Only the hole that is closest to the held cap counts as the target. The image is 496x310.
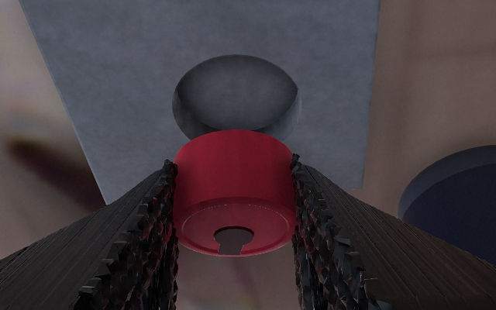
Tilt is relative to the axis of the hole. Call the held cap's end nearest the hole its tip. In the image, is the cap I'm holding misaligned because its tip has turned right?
No
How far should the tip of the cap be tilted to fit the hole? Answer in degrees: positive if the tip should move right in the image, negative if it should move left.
+2°
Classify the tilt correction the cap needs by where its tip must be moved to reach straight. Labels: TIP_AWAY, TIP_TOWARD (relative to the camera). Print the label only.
TIP_AWAY
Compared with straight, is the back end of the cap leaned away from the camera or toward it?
Away from the camera
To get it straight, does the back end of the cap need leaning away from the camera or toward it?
Toward the camera
